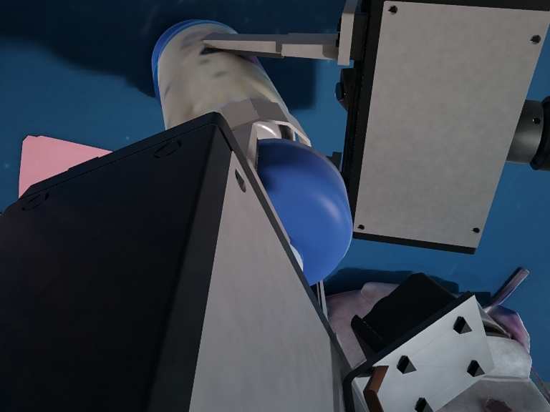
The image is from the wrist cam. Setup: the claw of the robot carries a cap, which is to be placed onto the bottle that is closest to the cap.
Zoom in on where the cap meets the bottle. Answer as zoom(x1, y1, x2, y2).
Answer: zoom(140, 20, 410, 290)
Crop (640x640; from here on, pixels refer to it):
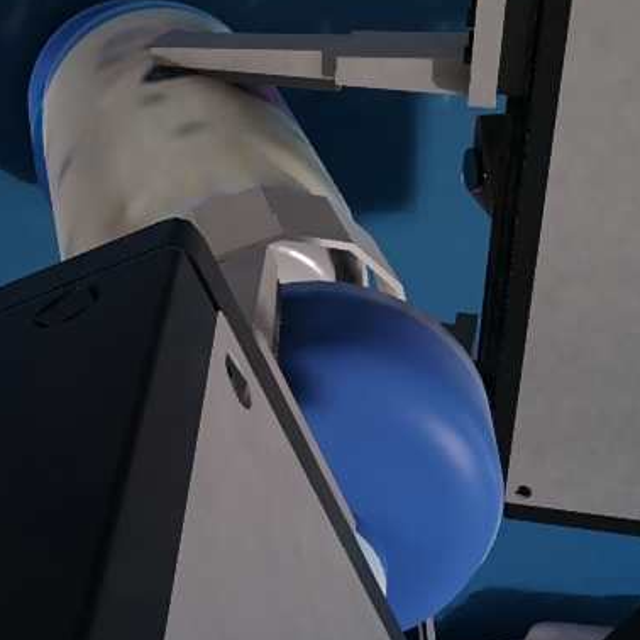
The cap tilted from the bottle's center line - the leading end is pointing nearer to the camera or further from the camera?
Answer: Further
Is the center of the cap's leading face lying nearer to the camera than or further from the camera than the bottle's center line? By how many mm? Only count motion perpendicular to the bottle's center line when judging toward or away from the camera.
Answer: Nearer, 2.1 mm
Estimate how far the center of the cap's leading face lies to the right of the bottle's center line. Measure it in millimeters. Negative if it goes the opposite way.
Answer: 1.0
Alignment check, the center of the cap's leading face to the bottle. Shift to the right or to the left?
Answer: Left
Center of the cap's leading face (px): (319,432)
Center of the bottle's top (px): (283,360)
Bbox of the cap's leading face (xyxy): [150, 281, 490, 562]
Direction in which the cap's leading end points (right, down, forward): [0.03, -0.57, 0.82]
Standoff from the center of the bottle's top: 29.0 mm
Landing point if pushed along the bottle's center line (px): (285,350)
